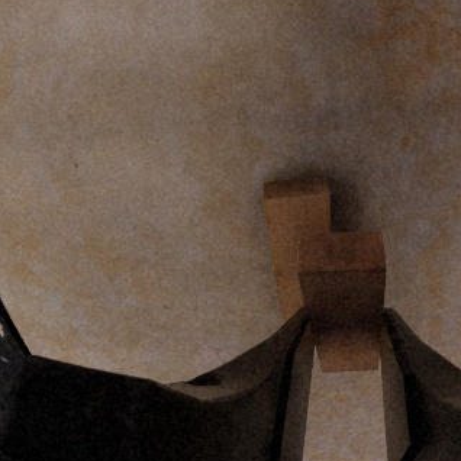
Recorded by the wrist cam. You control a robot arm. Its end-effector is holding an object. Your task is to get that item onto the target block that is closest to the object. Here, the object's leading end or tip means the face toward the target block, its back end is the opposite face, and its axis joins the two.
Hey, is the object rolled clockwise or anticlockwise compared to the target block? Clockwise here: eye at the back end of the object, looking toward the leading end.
anticlockwise
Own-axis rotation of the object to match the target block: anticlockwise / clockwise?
clockwise
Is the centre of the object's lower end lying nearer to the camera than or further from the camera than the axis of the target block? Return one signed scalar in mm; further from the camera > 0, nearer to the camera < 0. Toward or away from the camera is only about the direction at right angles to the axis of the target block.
-2
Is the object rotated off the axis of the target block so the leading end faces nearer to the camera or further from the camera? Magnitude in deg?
nearer, 12 degrees
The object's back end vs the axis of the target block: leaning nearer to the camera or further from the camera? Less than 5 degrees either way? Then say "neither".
further
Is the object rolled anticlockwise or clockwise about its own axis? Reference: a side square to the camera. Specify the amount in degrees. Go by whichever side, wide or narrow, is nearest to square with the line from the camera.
anticlockwise, 1 degree
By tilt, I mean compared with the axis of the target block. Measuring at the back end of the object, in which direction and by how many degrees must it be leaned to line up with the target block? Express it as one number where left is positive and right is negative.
-11°
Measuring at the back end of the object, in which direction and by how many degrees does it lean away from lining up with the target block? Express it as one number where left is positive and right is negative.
+11°
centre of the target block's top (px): [303, 274]
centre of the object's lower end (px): [345, 299]
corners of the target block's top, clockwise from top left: [261, 198], [331, 190], [336, 329], [284, 336]
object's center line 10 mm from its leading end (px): [346, 322]
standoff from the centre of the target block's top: 22 mm
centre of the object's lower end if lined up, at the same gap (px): [310, 311]
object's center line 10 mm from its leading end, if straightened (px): [351, 318]
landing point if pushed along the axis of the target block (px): [335, 263]
